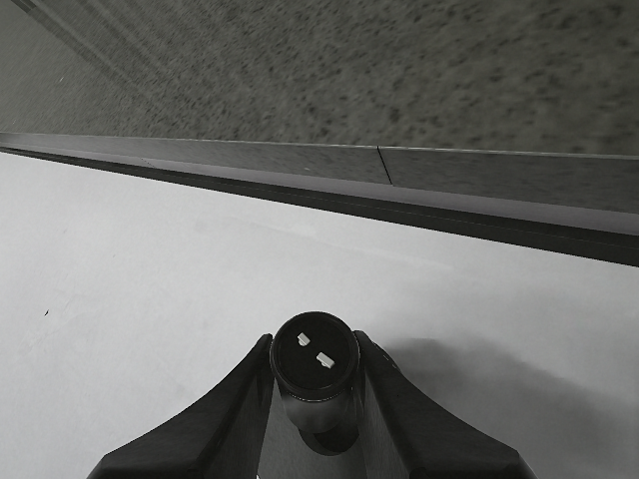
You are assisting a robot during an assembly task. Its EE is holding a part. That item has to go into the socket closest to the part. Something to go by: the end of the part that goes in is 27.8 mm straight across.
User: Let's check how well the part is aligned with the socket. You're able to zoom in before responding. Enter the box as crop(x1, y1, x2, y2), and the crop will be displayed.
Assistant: crop(230, 309, 400, 479)
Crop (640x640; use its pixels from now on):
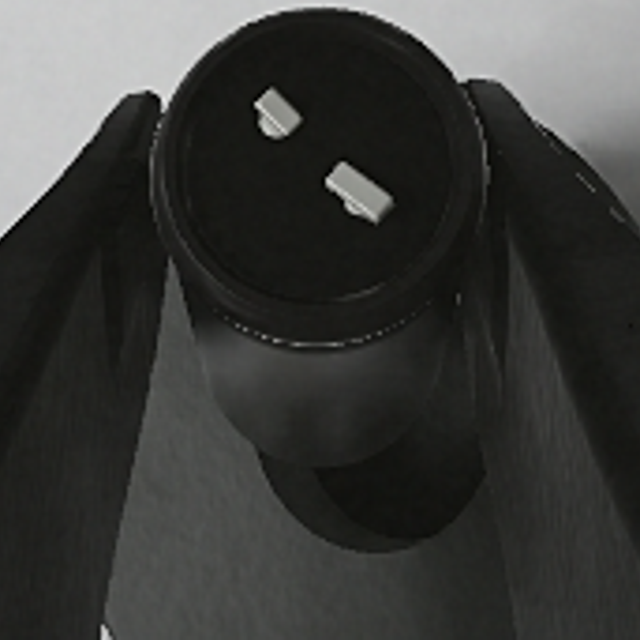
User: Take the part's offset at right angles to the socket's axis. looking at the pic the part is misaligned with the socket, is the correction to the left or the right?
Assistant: to the right
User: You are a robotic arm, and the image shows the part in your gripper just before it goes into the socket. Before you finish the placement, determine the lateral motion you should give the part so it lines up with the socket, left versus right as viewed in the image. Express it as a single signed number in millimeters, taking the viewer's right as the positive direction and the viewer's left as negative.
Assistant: +5.0 mm
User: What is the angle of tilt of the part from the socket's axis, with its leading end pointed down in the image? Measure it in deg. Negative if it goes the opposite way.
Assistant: 11.3
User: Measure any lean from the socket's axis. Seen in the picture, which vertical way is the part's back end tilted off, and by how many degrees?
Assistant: Up, 11.3°
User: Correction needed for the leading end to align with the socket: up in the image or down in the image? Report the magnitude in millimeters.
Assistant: 6.3 mm down
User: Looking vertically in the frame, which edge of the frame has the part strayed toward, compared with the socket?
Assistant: The top edge
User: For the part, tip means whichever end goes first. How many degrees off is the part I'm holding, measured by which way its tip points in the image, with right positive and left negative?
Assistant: -10.8°
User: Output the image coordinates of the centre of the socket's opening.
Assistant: (371, 392)
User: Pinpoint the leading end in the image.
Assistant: (322, 325)
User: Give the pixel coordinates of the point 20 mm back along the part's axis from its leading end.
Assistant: (321, 258)
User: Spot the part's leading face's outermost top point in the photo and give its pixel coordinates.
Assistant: (323, 202)
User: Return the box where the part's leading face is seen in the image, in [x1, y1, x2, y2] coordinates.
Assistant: [202, 202, 443, 470]
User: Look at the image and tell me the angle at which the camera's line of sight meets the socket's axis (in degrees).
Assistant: 9.8
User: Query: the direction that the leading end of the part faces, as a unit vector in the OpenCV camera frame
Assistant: [0.00, 0.72, 0.69]
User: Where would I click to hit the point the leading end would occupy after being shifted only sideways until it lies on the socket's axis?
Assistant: (366, 390)
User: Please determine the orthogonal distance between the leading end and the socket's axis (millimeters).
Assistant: 8.0
